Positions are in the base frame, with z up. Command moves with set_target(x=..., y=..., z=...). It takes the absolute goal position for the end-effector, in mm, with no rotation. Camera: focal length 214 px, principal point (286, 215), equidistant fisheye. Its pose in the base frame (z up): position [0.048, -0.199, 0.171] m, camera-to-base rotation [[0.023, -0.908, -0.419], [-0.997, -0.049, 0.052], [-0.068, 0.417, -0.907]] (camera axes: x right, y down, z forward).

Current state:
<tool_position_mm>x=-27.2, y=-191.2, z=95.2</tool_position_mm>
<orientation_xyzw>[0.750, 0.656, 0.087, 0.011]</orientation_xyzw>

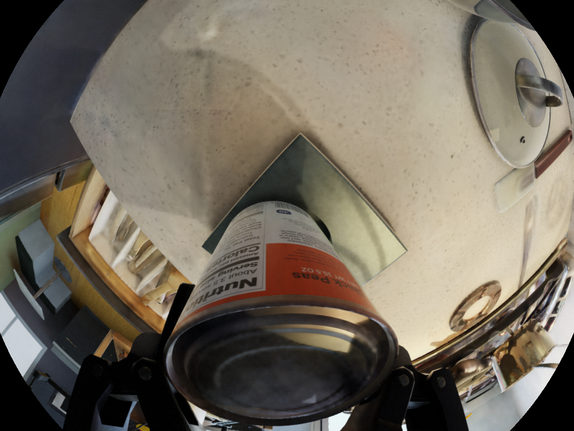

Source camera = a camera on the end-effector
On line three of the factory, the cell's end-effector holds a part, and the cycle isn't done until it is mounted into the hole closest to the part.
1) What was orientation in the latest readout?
[0.750, 0.656, 0.087, 0.011]
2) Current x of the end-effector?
-27.2
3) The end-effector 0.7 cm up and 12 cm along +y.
set_target(x=-27.2, y=-71.2, z=102.2)
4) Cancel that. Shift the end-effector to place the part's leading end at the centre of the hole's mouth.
set_target(x=-32.2, y=-199.3, z=85.7)
